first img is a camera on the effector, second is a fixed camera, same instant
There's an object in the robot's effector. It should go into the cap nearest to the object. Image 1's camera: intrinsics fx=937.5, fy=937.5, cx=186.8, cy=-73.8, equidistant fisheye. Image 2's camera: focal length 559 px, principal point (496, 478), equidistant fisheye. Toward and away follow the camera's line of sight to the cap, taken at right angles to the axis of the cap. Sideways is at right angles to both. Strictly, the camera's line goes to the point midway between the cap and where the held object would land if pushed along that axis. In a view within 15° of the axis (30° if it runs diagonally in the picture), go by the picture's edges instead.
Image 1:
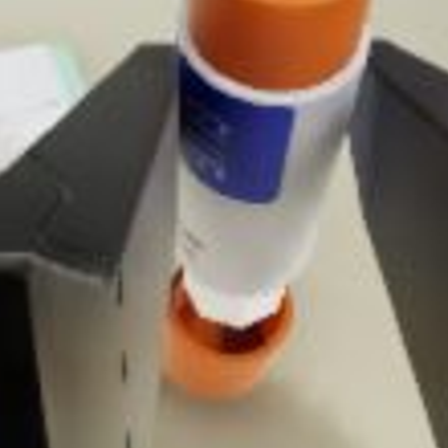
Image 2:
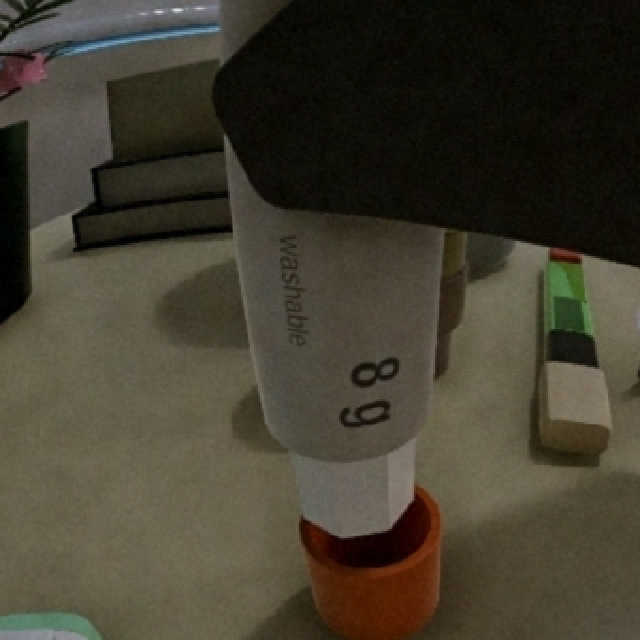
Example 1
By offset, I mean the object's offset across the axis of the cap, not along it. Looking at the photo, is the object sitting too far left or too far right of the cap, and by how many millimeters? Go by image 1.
Too far left, 0.7 mm
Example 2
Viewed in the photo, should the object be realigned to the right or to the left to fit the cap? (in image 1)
Right
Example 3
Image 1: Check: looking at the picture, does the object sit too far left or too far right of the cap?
Too far left
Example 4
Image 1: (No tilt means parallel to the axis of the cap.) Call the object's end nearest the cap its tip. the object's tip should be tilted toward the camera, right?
yes
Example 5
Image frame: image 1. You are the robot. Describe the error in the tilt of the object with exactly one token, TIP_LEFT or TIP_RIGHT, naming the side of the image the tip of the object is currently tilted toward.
TIP_RIGHT
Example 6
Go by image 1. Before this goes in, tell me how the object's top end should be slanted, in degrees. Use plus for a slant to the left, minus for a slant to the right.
-5°
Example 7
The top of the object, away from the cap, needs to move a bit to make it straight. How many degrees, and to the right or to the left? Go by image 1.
5° to the right
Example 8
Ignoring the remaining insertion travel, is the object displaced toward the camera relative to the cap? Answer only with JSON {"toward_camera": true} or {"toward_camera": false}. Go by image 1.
{"toward_camera": false}
